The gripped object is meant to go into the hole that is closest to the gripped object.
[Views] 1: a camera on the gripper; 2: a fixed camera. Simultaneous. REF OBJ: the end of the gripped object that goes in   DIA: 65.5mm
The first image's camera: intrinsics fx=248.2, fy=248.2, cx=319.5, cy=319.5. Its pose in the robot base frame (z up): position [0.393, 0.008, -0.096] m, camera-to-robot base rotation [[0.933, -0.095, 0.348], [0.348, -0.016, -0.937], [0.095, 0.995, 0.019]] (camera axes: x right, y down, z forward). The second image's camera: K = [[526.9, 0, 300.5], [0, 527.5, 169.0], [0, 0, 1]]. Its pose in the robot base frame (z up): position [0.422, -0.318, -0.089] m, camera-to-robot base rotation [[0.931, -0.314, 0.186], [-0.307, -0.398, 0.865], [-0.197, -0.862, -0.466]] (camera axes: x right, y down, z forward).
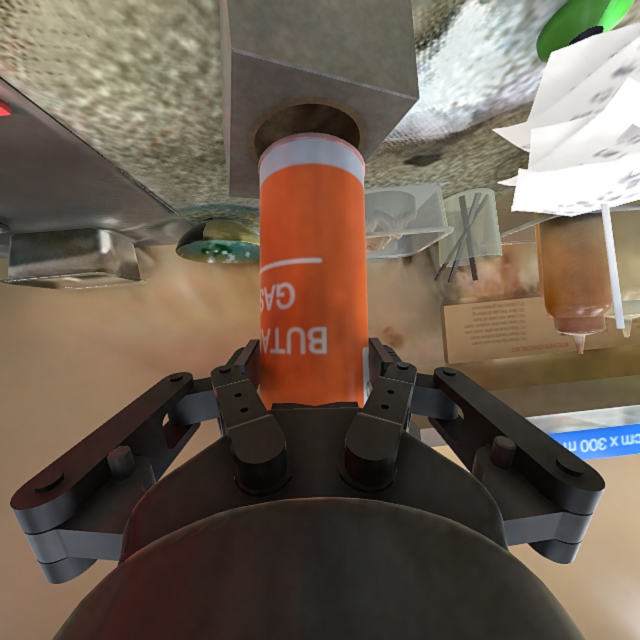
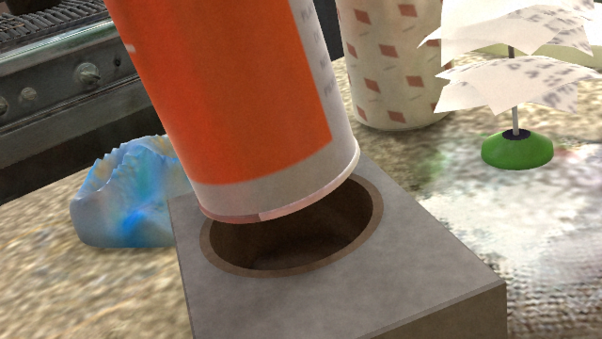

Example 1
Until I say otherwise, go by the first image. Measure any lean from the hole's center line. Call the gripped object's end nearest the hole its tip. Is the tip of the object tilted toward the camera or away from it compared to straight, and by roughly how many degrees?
Away from the camera, 5°
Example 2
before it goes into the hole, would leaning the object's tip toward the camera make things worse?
no
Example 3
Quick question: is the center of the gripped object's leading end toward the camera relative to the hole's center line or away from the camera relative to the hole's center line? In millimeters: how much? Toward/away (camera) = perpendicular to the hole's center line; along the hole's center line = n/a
toward, 2.8 mm
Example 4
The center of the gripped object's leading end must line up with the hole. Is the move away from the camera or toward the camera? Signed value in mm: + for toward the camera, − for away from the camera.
-2.8
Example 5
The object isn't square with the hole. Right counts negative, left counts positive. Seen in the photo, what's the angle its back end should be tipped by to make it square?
-4°
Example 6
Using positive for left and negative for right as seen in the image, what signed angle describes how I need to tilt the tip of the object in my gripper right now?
4°
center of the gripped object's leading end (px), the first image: [312, 173]
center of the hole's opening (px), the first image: [307, 148]
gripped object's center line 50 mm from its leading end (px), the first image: [313, 252]
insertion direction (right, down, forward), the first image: [-0.09, -1.00, -0.02]
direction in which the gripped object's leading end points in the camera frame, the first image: [-0.02, -1.00, 0.06]
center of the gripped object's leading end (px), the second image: [278, 173]
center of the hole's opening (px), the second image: [290, 215]
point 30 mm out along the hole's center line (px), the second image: [273, 149]
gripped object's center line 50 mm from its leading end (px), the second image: [231, 52]
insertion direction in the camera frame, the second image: [0.20, 0.86, 0.47]
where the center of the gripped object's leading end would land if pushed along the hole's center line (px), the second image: [288, 211]
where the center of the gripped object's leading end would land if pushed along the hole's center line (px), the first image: [309, 145]
